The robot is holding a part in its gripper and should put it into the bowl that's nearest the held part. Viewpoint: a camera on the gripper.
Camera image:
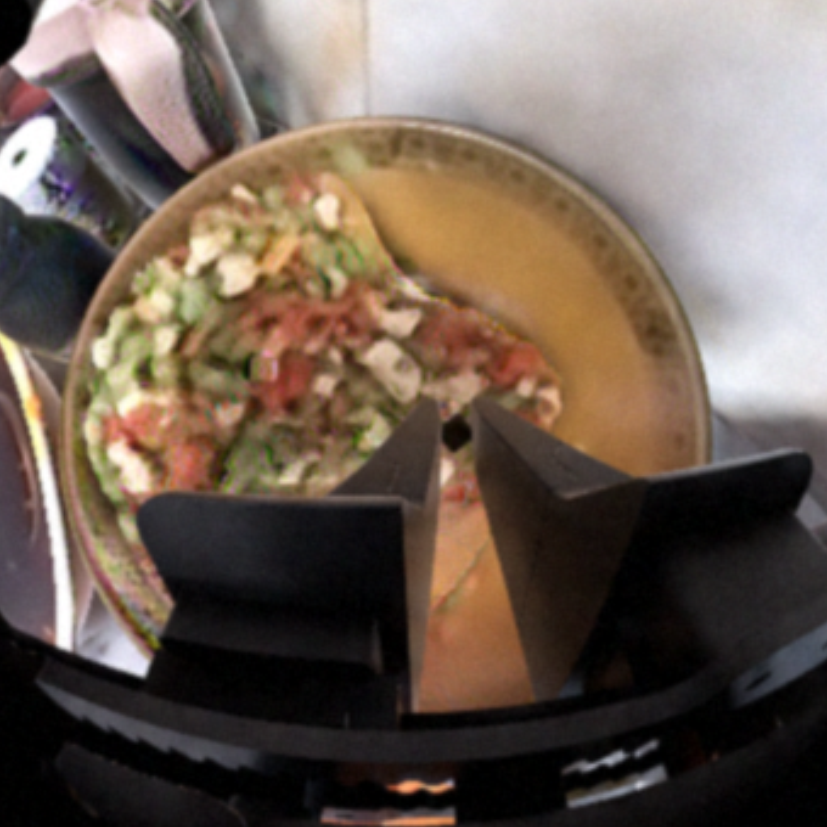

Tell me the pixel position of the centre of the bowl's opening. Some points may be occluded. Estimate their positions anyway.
(377, 435)
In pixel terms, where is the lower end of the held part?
(453, 435)
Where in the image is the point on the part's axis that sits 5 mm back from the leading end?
(455, 432)
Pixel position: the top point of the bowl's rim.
(381, 121)
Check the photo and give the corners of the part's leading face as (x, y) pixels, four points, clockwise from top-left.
(432, 431), (456, 414), (473, 438), (449, 456)
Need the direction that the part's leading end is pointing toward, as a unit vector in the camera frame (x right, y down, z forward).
[-0.02, 0.29, 0.96]
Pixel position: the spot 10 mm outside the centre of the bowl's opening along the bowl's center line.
(376, 435)
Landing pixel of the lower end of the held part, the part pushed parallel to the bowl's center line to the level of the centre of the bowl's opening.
(452, 435)
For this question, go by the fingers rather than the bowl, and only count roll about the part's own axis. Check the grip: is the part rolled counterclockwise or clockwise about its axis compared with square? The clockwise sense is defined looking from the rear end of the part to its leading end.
counterclockwise
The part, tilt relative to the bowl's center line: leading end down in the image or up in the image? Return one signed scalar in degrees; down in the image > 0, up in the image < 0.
6
